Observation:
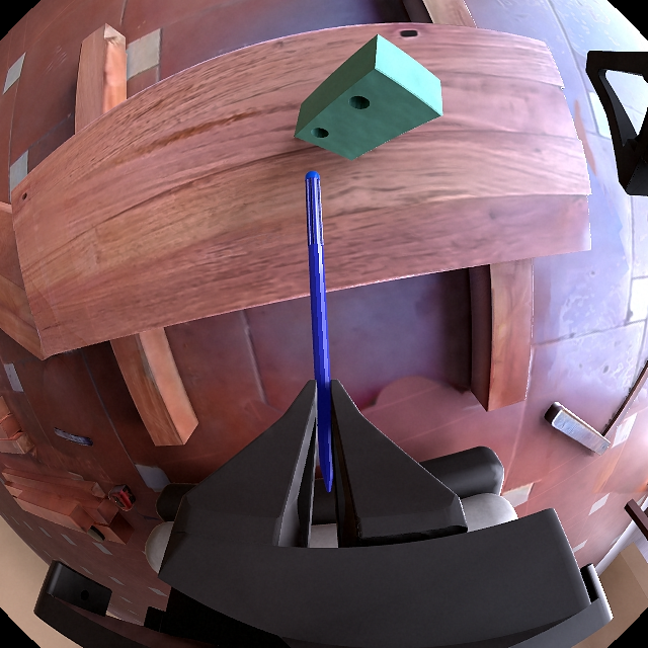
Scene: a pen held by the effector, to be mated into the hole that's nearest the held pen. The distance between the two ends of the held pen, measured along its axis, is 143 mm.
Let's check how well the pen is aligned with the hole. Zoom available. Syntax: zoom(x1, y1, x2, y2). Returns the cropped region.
zoom(220, 70, 410, 260)
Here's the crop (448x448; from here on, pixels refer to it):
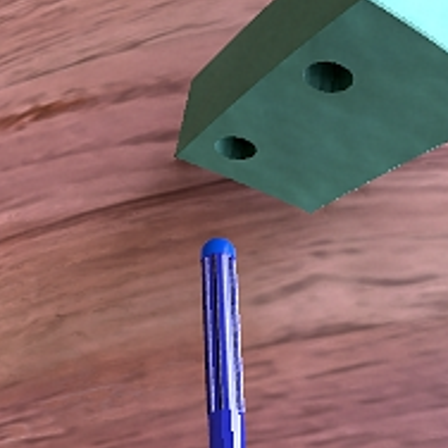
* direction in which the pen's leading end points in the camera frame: [-0.05, -1.00, 0.08]
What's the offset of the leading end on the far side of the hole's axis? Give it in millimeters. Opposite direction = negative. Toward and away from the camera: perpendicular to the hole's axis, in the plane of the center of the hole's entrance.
-8
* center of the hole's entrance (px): (235, 148)
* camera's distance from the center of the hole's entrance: 16.6 cm
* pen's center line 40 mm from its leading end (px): (226, 431)
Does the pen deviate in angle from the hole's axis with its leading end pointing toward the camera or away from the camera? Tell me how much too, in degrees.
away, 7°
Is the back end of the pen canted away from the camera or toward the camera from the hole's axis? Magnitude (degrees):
toward, 7°
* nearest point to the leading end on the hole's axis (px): (216, 260)
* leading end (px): (217, 244)
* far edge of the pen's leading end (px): (216, 253)
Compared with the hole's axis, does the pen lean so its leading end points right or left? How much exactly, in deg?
left, 10°
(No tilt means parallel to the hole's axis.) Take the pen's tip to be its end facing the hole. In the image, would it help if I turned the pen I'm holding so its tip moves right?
Yes
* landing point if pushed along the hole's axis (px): (237, 129)
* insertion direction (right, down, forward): [0.13, -0.99, -0.03]
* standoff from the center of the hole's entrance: 30 mm
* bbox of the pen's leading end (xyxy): [200, 235, 234, 253]
